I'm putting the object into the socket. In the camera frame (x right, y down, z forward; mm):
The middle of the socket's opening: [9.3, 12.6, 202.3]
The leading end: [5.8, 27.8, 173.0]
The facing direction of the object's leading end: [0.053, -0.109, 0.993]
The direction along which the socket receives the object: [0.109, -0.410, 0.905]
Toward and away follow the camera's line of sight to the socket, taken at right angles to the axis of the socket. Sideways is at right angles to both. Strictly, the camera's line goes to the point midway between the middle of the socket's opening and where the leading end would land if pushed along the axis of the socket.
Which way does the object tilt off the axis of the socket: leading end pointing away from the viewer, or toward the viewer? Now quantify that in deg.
Away, 18°
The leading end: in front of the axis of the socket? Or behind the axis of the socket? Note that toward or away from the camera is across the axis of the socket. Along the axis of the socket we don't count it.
Behind
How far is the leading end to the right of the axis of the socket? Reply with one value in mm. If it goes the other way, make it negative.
0
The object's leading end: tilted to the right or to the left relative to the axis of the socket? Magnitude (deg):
Left, 1°
